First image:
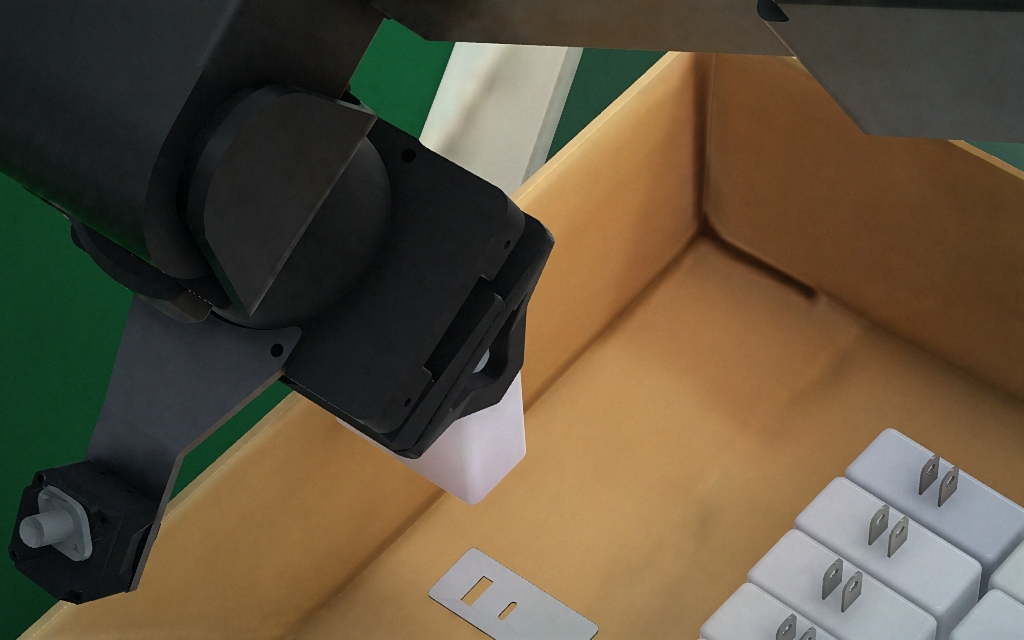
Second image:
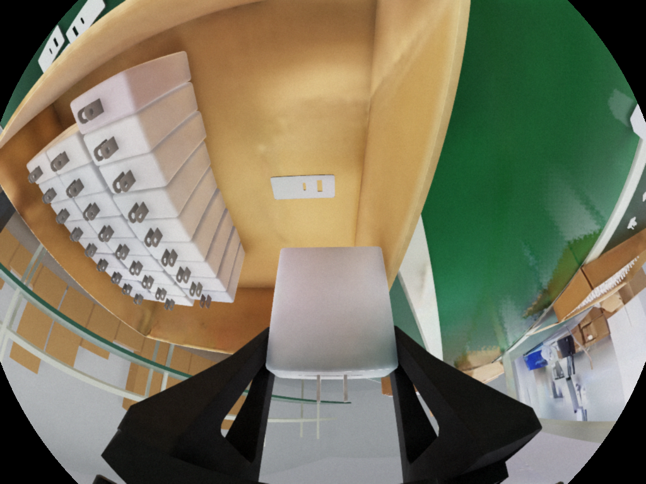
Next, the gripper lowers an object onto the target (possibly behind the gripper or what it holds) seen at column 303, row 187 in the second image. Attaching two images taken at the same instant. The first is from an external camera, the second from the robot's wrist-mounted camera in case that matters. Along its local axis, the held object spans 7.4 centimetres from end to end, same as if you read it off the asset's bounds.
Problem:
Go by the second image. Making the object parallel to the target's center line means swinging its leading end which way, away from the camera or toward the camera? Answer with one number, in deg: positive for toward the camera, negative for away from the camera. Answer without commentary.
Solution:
0
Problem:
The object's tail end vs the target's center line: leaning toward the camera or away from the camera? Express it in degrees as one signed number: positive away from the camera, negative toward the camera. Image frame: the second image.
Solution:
0
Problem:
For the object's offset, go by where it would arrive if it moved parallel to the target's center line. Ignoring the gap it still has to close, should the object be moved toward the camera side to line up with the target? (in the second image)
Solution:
No
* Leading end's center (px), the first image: (430, 434)
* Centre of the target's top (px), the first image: (513, 610)
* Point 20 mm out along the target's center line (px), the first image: (510, 572)
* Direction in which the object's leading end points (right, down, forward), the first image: [0.05, 0.64, 0.77]
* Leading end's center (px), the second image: (331, 261)
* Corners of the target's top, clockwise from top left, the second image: (269, 177), (334, 174), (334, 197), (274, 199)
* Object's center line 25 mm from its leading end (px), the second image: (331, 301)
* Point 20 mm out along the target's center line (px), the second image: (301, 203)
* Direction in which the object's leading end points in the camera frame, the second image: [0.01, -0.76, 0.65]
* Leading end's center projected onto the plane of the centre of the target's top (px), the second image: (329, 180)
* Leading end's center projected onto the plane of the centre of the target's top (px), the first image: (447, 588)
